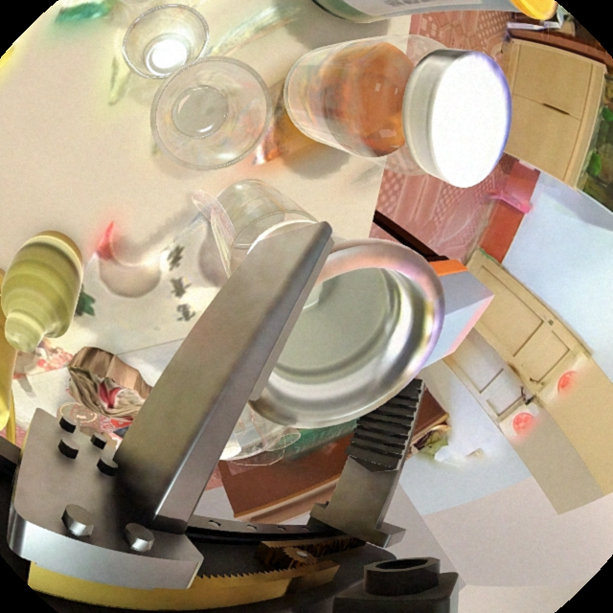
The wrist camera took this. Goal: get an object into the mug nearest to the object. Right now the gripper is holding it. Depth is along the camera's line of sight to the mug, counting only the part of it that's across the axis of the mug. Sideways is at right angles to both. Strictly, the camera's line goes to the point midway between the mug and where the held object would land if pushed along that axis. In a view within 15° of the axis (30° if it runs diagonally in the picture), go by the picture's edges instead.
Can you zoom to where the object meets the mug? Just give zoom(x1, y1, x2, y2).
zoom(160, 90, 510, 440)
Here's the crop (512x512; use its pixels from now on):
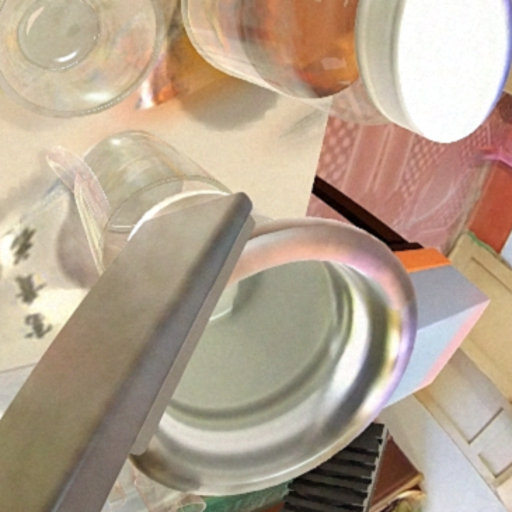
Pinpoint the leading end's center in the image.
(197, 262)
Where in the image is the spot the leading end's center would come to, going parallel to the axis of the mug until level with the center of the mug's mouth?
(163, 216)
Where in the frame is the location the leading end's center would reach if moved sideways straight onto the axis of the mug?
(208, 297)
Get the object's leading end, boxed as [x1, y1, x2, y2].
[122, 188, 265, 325]
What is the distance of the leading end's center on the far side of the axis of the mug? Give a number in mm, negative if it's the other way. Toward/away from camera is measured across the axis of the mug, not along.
-18.9
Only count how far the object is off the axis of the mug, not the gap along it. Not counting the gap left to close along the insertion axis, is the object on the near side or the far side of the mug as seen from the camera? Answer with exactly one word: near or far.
near
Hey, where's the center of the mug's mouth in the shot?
(175, 249)
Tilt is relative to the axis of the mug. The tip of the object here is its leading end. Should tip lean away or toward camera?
toward
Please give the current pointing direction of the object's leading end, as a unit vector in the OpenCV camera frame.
[-0.31, -0.50, 0.81]
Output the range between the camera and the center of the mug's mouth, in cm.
18.4 cm
